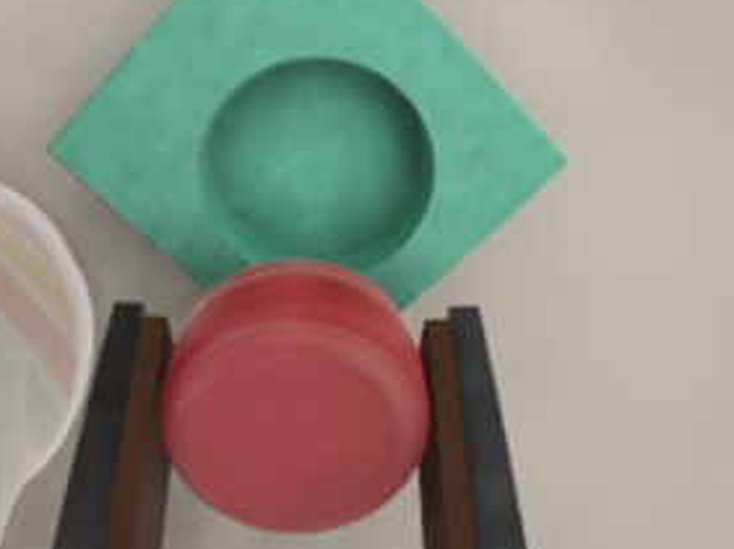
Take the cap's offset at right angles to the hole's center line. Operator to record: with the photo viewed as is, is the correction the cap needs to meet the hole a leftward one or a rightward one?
Rightward

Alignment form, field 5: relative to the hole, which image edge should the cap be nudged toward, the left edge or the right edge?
Right edge

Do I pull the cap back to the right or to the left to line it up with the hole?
right

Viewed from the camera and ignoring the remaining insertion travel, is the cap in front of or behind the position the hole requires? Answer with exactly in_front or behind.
behind

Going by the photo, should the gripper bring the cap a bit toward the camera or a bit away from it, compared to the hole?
A bit toward the camera, 22.5 mm.

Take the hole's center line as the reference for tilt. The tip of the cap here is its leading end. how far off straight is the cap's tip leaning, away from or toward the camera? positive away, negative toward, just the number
+4.8°

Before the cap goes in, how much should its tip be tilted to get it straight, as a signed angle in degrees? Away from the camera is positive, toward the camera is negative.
-4.8°

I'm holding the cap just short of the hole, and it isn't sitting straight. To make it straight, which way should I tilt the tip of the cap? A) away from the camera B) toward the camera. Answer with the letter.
B
